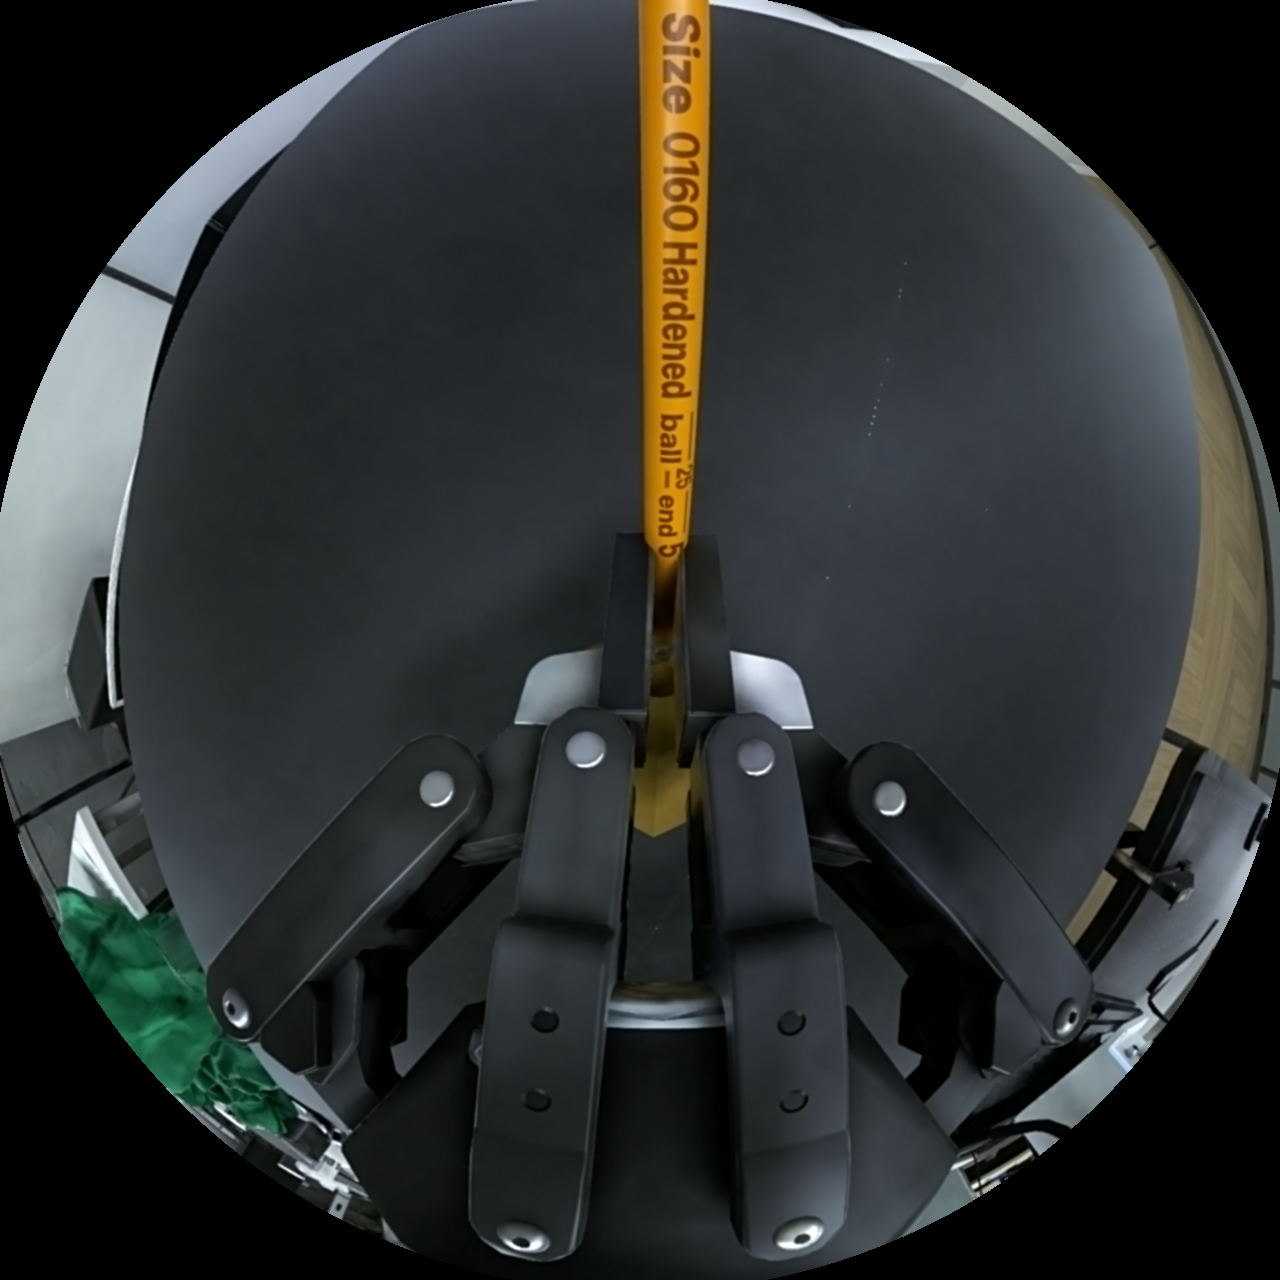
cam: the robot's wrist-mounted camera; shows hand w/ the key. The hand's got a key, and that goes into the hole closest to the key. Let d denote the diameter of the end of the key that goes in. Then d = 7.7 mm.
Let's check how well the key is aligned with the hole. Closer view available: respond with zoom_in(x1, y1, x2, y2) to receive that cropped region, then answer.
zoom_in(550, 530, 770, 750)
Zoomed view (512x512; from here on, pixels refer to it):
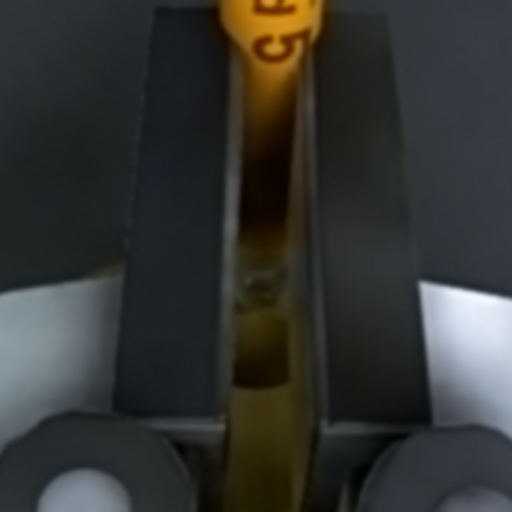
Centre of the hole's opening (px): [255, 349]
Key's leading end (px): [258, 289]
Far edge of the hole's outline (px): [256, 312]
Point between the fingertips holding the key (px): [266, 88]
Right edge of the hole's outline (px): [311, 352]
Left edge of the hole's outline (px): [199, 347]
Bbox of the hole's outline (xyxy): [199, 313, 310, 389]
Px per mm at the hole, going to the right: 10.1
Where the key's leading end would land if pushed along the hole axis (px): [258, 308]
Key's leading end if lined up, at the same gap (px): [256, 331]
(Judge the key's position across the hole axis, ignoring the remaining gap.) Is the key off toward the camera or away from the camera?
away from the camera
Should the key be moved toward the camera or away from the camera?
toward the camera
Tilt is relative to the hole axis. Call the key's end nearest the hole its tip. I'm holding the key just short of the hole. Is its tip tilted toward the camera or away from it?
Away from the camera.
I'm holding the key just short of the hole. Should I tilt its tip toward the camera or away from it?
Toward the camera.
